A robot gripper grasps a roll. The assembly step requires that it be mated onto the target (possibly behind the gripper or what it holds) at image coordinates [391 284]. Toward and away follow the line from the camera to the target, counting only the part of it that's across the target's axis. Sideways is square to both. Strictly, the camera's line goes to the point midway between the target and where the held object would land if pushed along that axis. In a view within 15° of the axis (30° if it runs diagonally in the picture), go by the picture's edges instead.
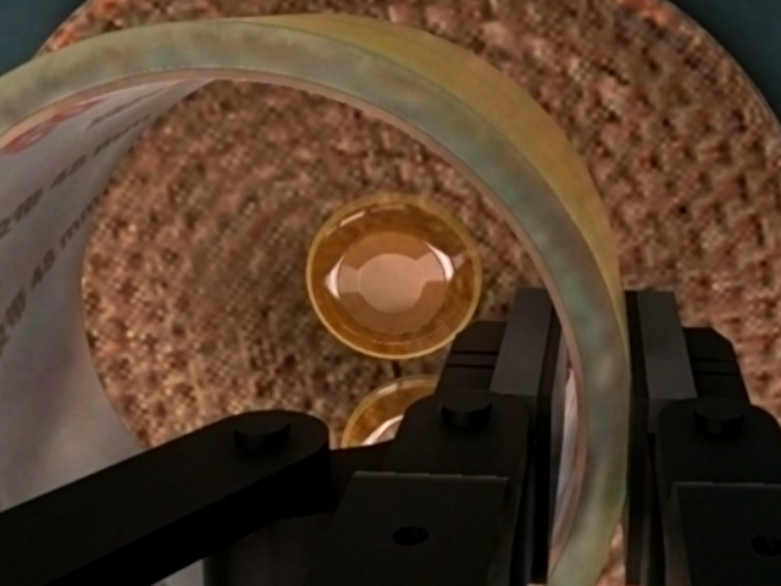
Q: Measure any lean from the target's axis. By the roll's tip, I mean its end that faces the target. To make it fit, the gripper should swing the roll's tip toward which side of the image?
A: Left

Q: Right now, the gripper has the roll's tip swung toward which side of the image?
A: Right

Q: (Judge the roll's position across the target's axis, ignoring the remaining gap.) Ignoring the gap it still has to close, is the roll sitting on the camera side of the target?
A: Yes

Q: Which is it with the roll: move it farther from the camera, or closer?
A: Move it farther from the camera, 0.6 mm.

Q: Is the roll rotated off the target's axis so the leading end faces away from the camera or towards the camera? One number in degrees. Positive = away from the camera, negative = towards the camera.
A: 5

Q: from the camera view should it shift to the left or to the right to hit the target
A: to the right

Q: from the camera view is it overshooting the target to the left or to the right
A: to the left

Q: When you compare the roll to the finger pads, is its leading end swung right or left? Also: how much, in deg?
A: 1° left
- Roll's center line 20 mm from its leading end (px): (301, 341)
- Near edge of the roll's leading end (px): (459, 45)
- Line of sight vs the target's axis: 21°
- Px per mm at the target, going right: 5.9
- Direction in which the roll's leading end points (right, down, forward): [-0.02, -0.15, 0.99]
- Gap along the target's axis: 19.0 mm
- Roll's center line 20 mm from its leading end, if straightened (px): (305, 355)
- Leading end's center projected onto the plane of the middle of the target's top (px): (355, 264)
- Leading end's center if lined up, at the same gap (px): (373, 325)
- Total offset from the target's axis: 7.1 mm
